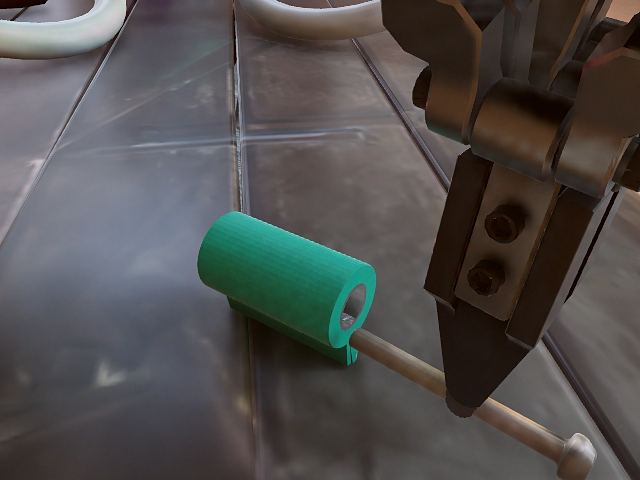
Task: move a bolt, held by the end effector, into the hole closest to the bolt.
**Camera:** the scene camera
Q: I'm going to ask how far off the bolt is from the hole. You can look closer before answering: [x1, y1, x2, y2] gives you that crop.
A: [260, 230, 470, 440]
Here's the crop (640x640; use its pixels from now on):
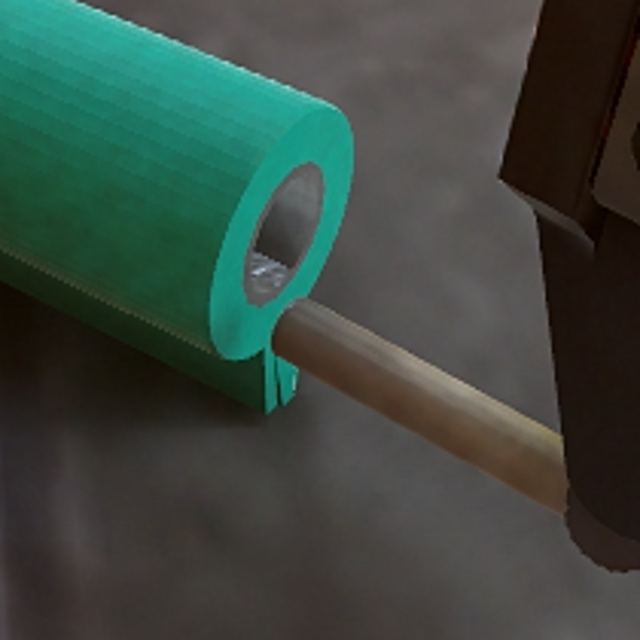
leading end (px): (286, 323)

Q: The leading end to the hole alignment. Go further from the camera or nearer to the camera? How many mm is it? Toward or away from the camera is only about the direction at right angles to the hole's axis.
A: 1.8 mm further
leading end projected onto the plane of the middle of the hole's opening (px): (243, 303)
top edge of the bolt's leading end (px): (301, 293)

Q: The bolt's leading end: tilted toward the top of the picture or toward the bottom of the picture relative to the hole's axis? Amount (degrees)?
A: 3 deg up

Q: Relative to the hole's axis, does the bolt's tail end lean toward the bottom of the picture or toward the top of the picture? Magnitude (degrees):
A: 3 deg down
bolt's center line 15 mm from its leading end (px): (459, 419)
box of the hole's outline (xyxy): [250, 175, 318, 293]
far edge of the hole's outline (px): (305, 245)
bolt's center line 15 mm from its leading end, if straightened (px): (464, 407)
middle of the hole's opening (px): (284, 234)
